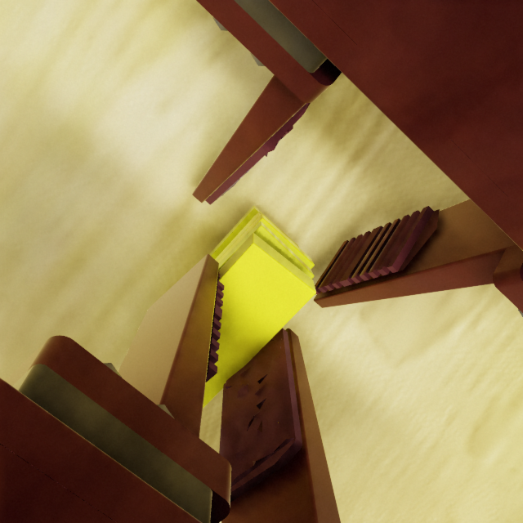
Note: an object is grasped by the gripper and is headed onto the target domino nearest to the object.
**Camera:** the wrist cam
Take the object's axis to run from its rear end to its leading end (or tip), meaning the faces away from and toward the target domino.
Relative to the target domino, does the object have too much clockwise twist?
No.
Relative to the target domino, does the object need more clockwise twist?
Yes.
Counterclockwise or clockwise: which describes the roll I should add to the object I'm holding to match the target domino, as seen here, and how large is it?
Clockwise, 4.0°.
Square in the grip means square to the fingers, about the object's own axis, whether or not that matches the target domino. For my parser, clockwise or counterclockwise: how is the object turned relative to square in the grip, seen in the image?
counterclockwise
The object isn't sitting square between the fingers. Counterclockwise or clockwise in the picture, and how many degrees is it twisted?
Counterclockwise, 5.7°
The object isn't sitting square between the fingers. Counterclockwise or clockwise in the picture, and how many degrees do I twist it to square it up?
Clockwise, 5.7°
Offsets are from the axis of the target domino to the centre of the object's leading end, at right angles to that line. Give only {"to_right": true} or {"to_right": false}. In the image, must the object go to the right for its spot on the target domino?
{"to_right": true}
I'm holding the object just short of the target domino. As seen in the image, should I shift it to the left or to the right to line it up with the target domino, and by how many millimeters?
To the right, 0.8 mm
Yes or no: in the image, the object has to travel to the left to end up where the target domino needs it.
No
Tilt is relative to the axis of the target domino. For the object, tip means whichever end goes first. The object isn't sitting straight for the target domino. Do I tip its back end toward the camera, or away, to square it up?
Toward
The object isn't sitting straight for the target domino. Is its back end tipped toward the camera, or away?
Away
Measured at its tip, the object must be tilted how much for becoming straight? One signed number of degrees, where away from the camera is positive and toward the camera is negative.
+9.6°
